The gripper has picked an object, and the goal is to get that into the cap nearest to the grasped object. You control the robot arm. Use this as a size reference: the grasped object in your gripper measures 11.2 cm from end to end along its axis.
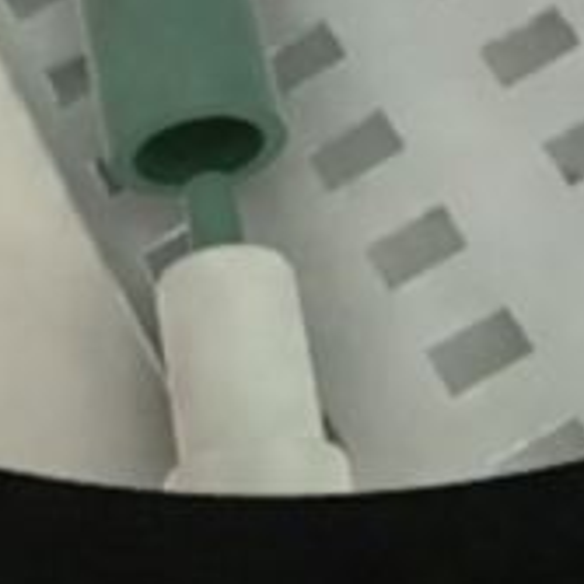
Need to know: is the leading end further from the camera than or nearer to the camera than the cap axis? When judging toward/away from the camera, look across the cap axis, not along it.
nearer
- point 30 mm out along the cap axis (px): (282, 532)
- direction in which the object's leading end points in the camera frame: [-0.12, -0.88, 0.46]
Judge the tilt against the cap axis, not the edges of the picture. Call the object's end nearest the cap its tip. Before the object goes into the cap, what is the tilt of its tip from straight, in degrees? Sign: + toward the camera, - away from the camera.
-3°
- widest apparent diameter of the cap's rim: 136 px
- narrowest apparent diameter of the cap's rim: 64 px
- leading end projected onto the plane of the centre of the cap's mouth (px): (198, 136)
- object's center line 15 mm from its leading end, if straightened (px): (248, 364)
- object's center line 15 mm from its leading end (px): (237, 362)
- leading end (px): (207, 177)
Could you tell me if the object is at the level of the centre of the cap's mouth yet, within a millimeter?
no
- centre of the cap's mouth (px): (198, 151)
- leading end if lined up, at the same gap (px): (207, 191)
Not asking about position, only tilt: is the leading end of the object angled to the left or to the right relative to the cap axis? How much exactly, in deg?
3° right
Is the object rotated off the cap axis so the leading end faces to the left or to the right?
right
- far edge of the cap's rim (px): (205, 182)
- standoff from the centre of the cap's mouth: 3.4 mm
